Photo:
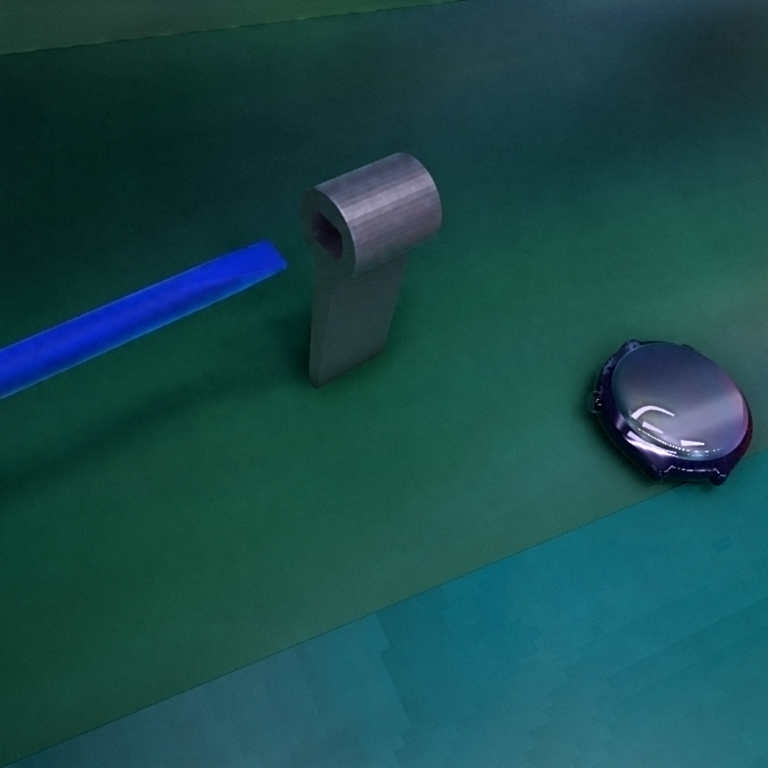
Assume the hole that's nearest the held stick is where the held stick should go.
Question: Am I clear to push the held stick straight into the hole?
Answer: Yes. It's lined up and straight, so push it straight in.
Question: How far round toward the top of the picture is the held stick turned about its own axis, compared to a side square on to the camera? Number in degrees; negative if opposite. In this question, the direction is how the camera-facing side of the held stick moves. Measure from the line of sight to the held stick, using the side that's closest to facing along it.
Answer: 33
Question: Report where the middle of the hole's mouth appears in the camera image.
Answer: [326, 235]
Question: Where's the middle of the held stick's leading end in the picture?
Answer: [277, 253]
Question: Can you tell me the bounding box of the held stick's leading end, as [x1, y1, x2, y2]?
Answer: [267, 238, 288, 267]
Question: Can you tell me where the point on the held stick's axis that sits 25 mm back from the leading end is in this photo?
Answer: [178, 296]
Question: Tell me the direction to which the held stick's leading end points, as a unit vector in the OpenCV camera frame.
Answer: [0.78, -0.44, 0.45]
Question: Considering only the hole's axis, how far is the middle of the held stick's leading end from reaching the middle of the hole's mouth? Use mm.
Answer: 13.1 mm
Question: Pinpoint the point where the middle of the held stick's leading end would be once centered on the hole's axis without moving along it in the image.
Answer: [279, 256]
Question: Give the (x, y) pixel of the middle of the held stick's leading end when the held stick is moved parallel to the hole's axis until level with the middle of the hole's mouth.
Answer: [325, 232]
